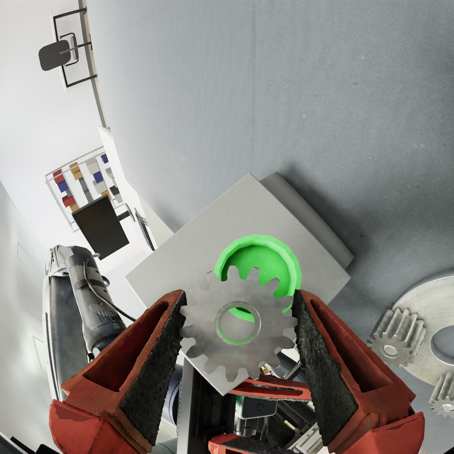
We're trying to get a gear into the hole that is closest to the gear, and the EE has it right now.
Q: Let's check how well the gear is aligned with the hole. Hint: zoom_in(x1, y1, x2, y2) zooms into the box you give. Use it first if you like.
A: zoom_in(160, 200, 400, 440)
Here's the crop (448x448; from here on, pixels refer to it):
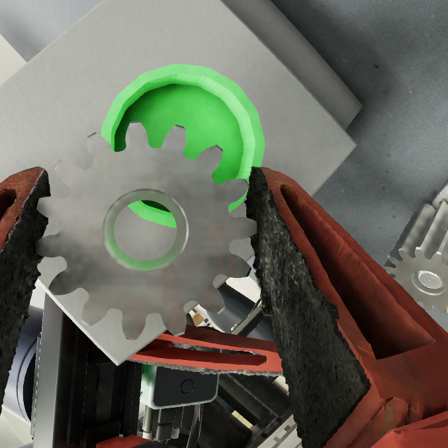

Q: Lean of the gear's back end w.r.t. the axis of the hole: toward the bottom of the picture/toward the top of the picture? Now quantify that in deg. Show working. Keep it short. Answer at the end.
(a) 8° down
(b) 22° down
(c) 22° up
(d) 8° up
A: Leading end at [145, 230]
20 mm back along its center line: [145, 230]
If it were straight, that would be at [146, 244]
The difference has a component of 14.0 px toward the top of the picture
At about 4.92 px/mm, that's 14.0 / 4.92 = 2.8 mm
Its back end leans asin(2.8 / 20) = 8° that way, so its leading end points toward the bottom of the picture
Answer: d

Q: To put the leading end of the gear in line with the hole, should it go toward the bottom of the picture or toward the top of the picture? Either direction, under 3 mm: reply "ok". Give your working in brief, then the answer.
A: Leading end at [145, 230], hole at [183, 144]
Gap along the axis ≈ 21.6 mm
Pushed straight in, it lands at [144, 220]
Its miss has a component of 75.0 px toward the bottom of the picture
Scale that way ≈ 3.37 px/mm
Offset = 75.0 / 3.37 = 22.3 mm
Answer: up
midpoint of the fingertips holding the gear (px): [148, 208]
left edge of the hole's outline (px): [109, 145]
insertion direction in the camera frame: [0.04, 0.28, 0.96]
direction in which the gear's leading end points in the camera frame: [0.05, 0.41, 0.91]
